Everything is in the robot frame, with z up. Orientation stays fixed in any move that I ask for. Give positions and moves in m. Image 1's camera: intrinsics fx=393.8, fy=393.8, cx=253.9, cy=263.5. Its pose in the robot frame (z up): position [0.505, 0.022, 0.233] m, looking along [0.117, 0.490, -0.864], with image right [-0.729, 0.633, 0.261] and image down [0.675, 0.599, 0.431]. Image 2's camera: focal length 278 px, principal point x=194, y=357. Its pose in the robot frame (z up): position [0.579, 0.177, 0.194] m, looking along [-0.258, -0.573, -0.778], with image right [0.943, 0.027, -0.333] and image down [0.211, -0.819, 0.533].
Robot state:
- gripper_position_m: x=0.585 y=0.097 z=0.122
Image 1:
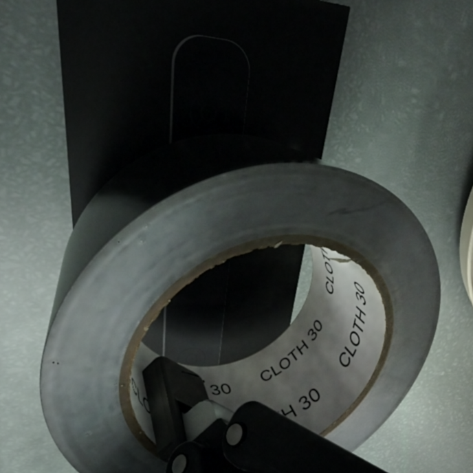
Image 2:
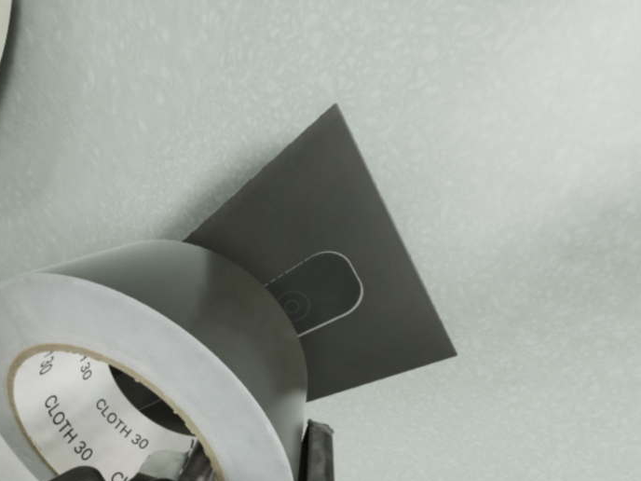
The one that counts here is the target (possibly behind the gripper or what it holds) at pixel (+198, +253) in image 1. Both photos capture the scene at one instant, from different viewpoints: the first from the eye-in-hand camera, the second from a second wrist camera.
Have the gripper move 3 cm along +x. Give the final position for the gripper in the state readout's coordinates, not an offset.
x=0.615 y=0.097 z=0.122
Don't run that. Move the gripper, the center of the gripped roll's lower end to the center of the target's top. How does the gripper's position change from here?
x=0.002 y=-0.008 z=-0.025
